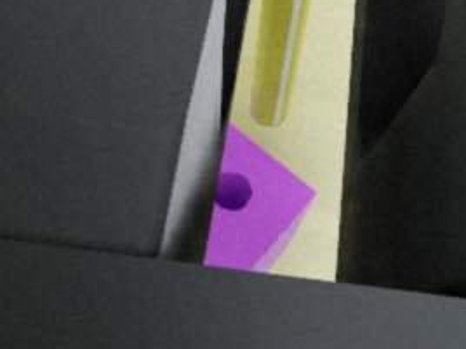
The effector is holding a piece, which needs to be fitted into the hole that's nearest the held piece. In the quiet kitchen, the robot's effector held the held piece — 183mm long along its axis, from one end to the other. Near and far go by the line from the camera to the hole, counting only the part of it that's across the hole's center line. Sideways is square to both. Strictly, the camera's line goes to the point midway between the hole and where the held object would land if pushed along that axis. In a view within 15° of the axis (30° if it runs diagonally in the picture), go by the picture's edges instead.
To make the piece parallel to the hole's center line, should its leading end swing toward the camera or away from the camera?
toward

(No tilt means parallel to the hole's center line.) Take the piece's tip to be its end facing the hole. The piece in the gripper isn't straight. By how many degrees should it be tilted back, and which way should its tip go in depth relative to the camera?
5°, tip toward the camera
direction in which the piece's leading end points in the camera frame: [-0.01, 0.49, 0.87]
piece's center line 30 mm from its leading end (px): (282,26)
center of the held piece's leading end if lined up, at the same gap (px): (255,128)
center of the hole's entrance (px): (231,190)

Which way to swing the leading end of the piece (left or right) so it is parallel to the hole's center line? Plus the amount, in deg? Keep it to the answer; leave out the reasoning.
left, 6°

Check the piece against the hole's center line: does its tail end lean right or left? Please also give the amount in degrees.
left, 6°

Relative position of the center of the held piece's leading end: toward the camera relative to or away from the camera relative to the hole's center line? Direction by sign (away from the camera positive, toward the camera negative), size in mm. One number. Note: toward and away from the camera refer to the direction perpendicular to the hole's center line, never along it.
5.1

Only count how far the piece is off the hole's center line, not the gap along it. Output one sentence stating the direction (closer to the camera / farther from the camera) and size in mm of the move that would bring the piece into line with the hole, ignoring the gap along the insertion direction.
Move it 5.1 mm closer to the camera.
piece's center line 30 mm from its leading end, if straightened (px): (305,20)
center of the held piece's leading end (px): (269,109)

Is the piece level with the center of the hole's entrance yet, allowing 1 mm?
no

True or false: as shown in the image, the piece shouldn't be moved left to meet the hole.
False
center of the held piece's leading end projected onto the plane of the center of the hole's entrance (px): (244,172)
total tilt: 8°
